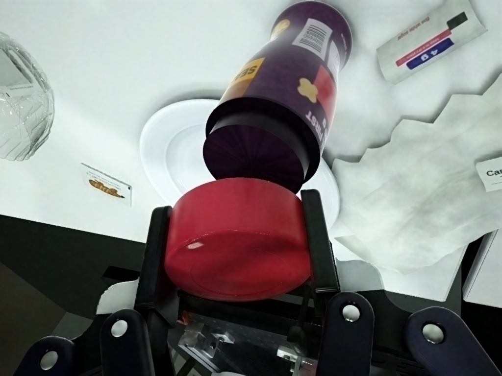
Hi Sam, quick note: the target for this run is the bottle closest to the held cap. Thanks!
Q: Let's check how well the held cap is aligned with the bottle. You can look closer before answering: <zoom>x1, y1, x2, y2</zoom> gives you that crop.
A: <zoom>120, 90, 350, 320</zoom>
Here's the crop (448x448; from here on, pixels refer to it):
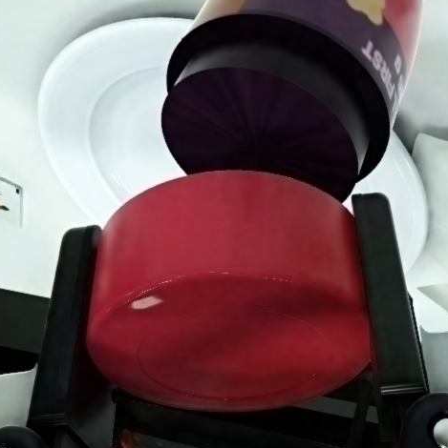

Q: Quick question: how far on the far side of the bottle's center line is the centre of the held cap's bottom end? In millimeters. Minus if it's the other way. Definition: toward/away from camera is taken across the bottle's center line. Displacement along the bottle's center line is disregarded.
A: 4.9

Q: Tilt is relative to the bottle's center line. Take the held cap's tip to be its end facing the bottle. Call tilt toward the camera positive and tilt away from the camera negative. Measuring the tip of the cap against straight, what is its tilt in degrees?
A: -7°

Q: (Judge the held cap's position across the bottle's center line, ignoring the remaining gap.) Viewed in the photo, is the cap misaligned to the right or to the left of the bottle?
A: Right

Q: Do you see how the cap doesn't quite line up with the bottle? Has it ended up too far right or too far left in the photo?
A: It's ended up too far right.

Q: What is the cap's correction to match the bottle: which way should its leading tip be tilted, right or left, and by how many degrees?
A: Right, 20 degrees
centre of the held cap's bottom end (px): (232, 258)
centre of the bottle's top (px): (256, 151)
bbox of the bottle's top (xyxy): [160, 67, 358, 220]
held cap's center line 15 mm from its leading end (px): (233, 328)
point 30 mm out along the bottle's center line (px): (201, 267)
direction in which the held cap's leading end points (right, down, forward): [-0.03, -0.75, 0.66]
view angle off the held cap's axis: 55 degrees
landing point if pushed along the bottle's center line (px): (269, 173)
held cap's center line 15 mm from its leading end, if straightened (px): (202, 325)
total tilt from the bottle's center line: 21 degrees
